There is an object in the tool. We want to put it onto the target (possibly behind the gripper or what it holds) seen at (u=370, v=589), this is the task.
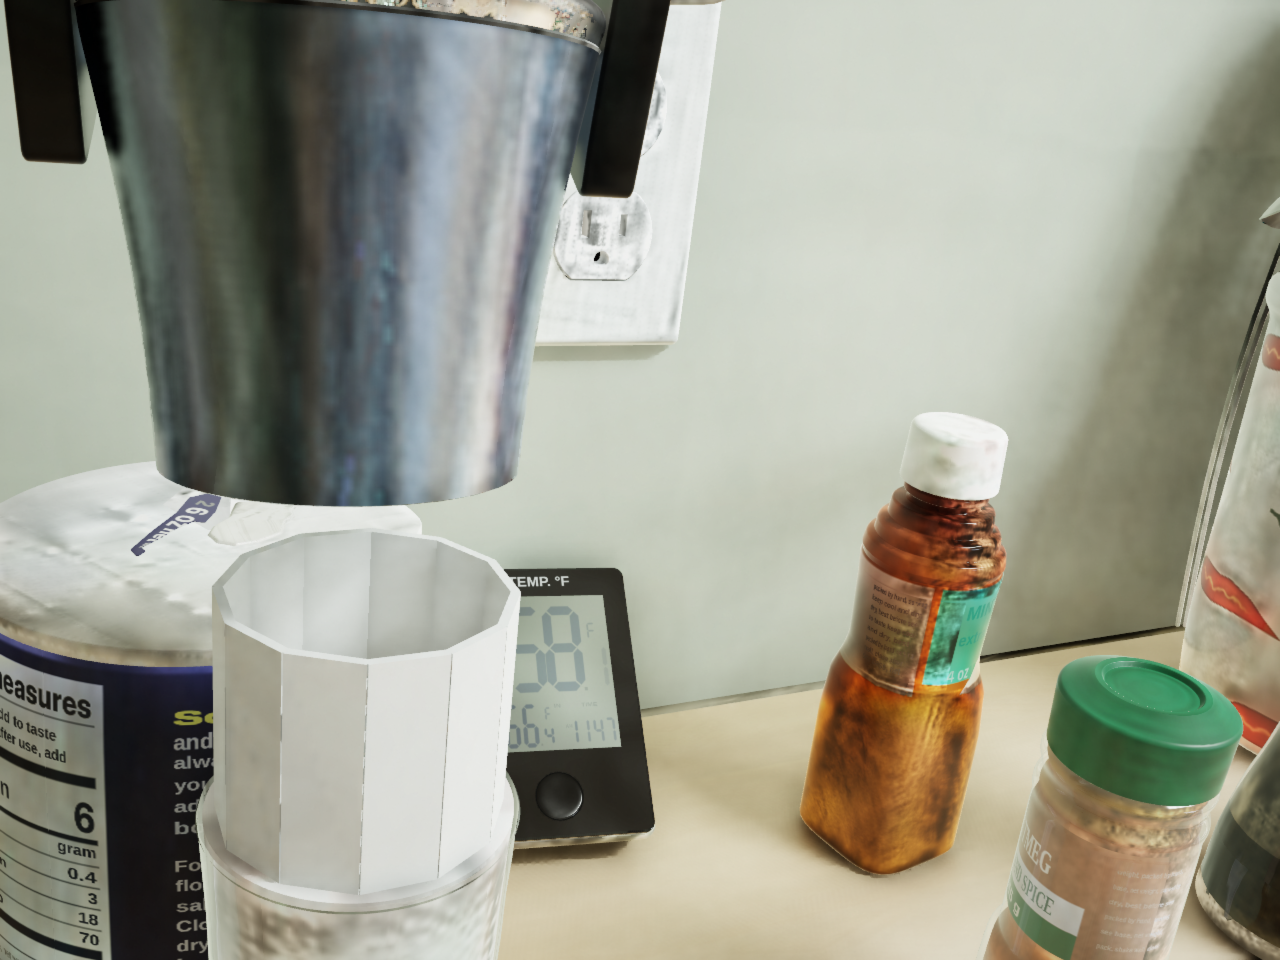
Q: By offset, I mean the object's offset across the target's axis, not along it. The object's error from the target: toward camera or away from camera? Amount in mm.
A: Away from camera, 2 mm.
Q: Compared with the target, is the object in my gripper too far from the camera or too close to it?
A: It's too far from the camera.
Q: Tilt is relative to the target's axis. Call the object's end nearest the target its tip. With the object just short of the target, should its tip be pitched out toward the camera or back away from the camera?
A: Back away from the camera
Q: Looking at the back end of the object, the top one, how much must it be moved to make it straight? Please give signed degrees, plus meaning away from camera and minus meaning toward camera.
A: -9°
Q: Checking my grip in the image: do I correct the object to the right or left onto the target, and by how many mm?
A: Right, 4 mm
